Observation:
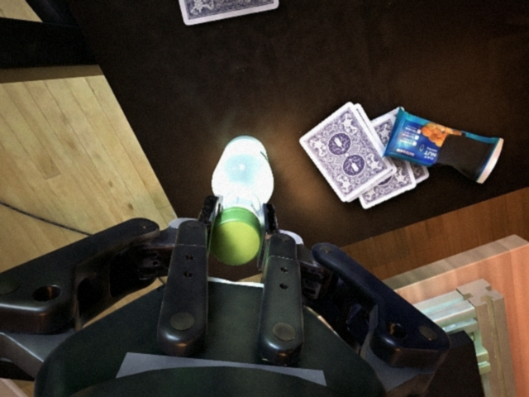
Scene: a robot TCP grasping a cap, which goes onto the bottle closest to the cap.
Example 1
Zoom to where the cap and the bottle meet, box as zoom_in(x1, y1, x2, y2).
zoom_in(200, 170, 300, 270)
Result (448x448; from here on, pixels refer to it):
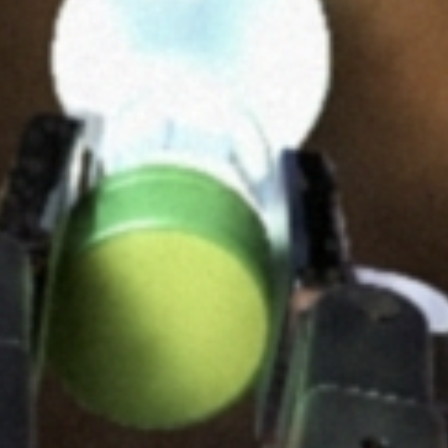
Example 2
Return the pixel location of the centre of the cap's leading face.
[163, 265]
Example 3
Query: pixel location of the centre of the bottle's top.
[179, 228]
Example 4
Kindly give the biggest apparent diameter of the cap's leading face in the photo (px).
221 px
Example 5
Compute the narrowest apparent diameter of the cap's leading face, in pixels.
199 px
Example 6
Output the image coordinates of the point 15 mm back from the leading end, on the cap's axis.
[158, 325]
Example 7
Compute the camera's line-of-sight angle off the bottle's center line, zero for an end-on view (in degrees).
26°
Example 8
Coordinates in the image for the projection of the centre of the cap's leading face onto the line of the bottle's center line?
[177, 254]
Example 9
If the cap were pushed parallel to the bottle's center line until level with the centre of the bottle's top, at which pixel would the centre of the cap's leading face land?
[166, 239]
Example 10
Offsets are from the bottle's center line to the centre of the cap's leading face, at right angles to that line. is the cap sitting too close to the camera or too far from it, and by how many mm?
too far from the camera, 1.7 mm
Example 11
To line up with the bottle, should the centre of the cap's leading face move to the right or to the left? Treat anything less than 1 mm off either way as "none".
right
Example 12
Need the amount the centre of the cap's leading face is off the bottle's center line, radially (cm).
0.23 cm
